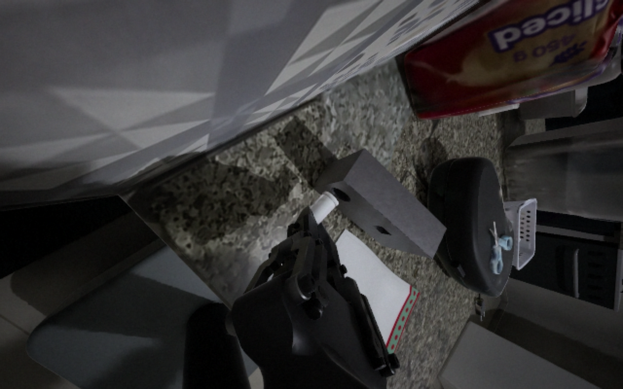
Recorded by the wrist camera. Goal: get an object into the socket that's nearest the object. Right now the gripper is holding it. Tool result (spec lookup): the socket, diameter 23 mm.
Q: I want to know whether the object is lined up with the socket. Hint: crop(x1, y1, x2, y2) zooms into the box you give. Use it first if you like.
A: crop(290, 150, 390, 250)
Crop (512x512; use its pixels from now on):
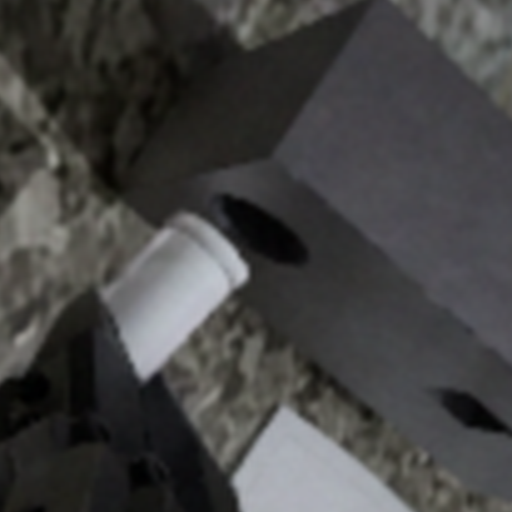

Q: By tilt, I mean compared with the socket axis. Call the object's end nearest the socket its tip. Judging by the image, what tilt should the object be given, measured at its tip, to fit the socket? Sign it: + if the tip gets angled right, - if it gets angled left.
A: -10°

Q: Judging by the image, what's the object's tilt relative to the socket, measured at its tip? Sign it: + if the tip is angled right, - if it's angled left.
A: 10°

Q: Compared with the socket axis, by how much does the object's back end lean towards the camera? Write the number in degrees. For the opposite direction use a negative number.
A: -3

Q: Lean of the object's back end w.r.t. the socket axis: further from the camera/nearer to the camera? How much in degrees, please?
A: 3 degrees further

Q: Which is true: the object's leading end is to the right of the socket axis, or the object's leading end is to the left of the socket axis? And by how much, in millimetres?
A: 6 mm left

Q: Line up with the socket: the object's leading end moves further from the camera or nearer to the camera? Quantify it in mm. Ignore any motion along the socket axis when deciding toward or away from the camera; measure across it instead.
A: Unclear from this view: somewhere between 0 mm and 12 mm further. I'd look again from closer, or from another side.
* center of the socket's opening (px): [256, 230]
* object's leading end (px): [212, 243]
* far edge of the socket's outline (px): [245, 245]
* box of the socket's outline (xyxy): [206, 192, 309, 266]
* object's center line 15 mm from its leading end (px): [158, 299]
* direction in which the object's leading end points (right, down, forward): [0.69, -0.70, 0.20]
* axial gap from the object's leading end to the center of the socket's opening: 8 mm
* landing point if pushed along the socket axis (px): [233, 211]
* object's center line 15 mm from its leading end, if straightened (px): [169, 307]
